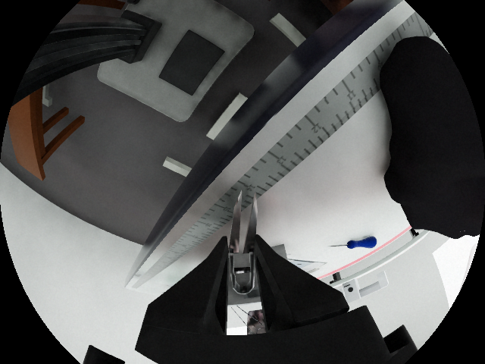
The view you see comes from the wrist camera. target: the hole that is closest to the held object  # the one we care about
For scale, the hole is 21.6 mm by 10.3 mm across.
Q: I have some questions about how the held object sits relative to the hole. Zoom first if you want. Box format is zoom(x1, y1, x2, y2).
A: zoom(180, 220, 280, 320)
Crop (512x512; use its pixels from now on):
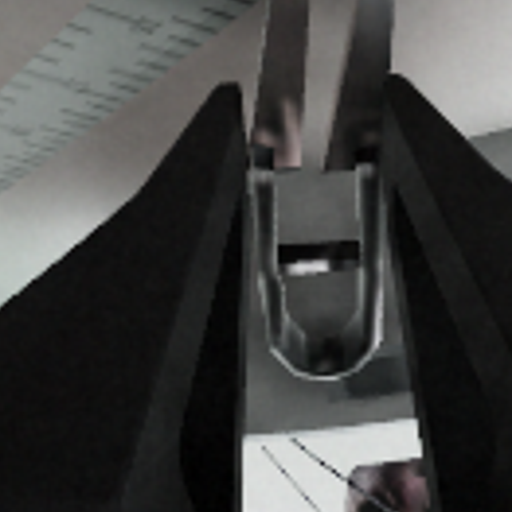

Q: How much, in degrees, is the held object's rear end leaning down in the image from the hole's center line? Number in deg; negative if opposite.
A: -21.1

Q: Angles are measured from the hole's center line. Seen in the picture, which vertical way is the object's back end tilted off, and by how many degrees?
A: Up, 21.1°

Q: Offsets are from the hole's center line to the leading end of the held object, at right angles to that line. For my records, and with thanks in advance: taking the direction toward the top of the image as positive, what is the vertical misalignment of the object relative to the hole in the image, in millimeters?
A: +1.8 mm

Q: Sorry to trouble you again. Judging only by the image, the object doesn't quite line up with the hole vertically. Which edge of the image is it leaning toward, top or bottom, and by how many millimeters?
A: Top, 1.8 mm

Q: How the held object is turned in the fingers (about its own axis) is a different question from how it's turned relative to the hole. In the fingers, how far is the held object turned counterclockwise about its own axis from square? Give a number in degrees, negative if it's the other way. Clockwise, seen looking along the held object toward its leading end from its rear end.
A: 0.4

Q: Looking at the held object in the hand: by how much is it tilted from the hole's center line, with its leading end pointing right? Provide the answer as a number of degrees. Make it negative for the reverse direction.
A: -14.1

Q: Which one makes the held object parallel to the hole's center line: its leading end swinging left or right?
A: Right

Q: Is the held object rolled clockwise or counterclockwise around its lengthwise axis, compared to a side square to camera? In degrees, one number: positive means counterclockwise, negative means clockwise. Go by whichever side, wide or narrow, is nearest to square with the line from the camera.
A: 3.4

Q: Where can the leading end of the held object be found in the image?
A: [324, 362]

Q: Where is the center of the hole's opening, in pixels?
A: [379, 371]

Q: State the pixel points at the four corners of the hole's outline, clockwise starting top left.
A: [322, 354], [431, 338], [438, 387], [327, 402]

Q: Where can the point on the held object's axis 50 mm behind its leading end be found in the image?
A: [324, 215]

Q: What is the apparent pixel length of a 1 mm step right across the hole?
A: 5.1

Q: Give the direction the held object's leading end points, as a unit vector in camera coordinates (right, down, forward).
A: [0.00, 0.90, 0.43]

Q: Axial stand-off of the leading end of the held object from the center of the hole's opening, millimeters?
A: Hard to tell from nearly end-on: probably 0 to 13 mm. A side view would settle it.

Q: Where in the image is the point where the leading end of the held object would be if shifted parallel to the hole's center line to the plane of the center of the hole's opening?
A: [330, 364]
